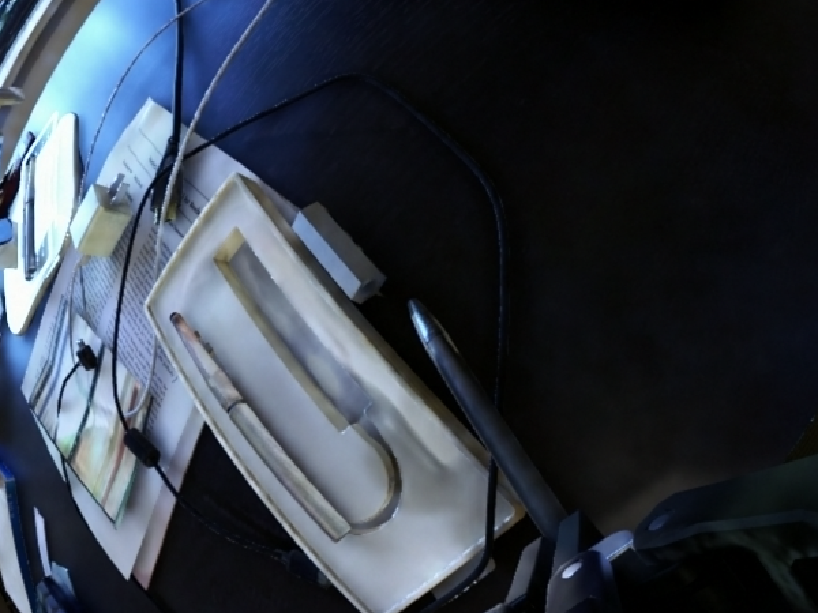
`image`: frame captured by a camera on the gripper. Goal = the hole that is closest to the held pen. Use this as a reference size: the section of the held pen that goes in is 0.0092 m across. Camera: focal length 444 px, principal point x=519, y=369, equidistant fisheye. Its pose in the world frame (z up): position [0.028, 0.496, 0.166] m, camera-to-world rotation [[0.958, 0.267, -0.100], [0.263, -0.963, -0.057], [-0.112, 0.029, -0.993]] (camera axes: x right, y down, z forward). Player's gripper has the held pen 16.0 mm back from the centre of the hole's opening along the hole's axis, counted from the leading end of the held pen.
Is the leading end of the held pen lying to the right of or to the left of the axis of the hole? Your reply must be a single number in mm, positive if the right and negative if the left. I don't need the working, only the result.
8.5
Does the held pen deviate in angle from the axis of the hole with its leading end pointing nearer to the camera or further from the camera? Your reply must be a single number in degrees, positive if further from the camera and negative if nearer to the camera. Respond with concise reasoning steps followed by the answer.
If it were straight, the held pen would be seen about 71° from end-on
It's seen about 51° from end-on
Its tail end leans 71 - 51 = 20° nearer to the camera, so its leading end points further from the camera
Answer: 20
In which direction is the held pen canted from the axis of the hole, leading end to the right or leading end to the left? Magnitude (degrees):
Right, 9°
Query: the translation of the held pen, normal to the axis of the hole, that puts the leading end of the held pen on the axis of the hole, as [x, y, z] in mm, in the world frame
[-4.2, -7.0, 2.4]
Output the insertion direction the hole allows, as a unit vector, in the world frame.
[-0.86, 0.51, 0.00]
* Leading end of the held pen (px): x=412, y=302
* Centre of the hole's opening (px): x=369, y=288
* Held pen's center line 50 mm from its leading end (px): x=478, y=407
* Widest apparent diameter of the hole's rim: 26 px
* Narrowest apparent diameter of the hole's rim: 10 px
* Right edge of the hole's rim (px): x=379, y=279
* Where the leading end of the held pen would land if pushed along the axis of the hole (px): x=386, y=273
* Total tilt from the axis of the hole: 23°
